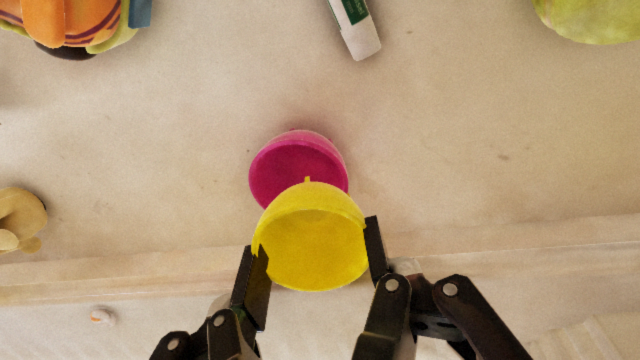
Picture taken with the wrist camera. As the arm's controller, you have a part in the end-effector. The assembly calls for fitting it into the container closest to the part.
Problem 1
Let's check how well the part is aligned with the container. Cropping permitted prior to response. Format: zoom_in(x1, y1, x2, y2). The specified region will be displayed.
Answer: zoom_in(190, 70, 430, 310)
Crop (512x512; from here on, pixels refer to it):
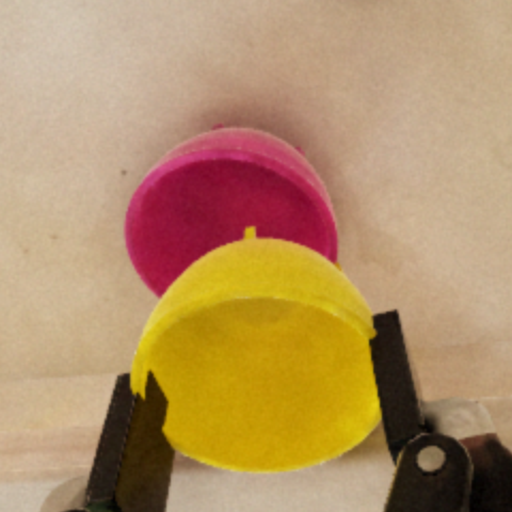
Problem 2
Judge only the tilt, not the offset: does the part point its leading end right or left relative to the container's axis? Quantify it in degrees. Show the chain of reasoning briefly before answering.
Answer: Leading end at [263, 294]
30 mm back along its center line: [262, 377]
If it were straight, that would be at [250, 376]
The difference has a component of 11.4 px right
At about 4.34 px/mm, that's 11.4 / 4.34 = 2.6 mm
Its rear end leans asin(2.6 / 30) = 5° that way, so its leading end points left
=> 5° left
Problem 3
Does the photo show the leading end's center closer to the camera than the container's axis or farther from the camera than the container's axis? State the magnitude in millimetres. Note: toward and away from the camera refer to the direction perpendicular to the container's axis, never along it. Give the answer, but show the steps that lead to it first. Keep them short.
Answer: Leading end at [263, 294], container at [229, 247]
Gap along the axis ≈ 10.2 mm
Pushed straight in, it lands at [267, 272]
Its miss has a component of 16.8 px farther from the camera
Scale that way ≈ 2.91 px/mm
Offset = 16.8 / 2.91 = 5.8 mm
=> 5.8 mm farther
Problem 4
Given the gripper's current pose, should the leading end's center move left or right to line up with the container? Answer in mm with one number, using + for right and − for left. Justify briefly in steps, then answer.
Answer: Leading end at [263, 294], container at [229, 247]
Gap along the axis ≈ 10.2 mm
Pushed straight in, it lands at [267, 272]
Its miss has a component of 41.9 px right
Scale that way ≈ 3.62 px/mm
Offset = 41.9 / 3.62 = 11.6 mm
=> -11.6
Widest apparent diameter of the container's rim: 199 px
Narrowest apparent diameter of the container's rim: 160 px
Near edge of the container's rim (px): [245, 160]
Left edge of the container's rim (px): [131, 227]
